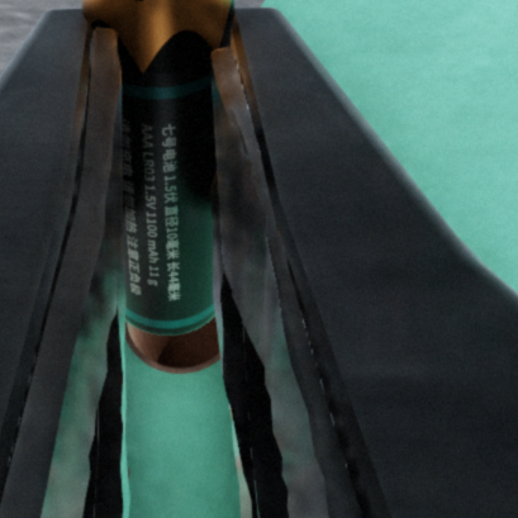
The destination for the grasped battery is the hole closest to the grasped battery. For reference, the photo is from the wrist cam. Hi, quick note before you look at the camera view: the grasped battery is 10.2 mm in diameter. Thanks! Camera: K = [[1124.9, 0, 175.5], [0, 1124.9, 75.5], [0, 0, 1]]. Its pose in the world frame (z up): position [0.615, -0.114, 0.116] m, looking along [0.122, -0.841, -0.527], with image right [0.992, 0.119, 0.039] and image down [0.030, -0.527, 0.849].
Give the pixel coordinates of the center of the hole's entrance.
(181, 312)
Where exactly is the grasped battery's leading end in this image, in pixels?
(168, 290)
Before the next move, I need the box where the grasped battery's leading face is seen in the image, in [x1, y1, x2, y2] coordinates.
[110, 243, 227, 340]
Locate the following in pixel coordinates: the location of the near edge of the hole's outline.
(200, 364)
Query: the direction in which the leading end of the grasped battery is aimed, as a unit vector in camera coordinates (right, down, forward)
[0.02, 0.72, 0.69]
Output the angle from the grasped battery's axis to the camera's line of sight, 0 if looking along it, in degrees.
35 degrees
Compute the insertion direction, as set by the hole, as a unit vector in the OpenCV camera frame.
[0.13, 0.52, 0.85]
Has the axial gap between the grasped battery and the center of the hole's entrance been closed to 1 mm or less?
no
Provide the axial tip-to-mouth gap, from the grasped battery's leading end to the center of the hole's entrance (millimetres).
11 mm
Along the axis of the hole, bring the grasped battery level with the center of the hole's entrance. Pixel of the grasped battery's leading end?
(184, 332)
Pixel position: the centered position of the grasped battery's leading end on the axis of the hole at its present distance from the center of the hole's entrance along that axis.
(166, 269)
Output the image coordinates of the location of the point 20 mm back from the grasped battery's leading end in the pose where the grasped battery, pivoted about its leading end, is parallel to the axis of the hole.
(131, 190)
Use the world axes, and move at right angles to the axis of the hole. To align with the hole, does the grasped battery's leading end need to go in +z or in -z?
-z
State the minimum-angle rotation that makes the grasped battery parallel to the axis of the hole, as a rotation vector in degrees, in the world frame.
[14, 4, 7]
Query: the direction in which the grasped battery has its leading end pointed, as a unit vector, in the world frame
[0.12, -0.96, 0.25]
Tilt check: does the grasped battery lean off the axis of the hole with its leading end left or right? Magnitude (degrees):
left, 11 degrees
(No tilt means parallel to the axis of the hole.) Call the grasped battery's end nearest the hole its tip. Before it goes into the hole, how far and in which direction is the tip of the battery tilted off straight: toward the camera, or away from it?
12° toward the camera
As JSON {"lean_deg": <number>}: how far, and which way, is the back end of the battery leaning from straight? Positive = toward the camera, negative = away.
{"lean_deg": -12}
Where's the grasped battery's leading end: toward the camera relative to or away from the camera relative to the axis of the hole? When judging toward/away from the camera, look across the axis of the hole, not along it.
toward
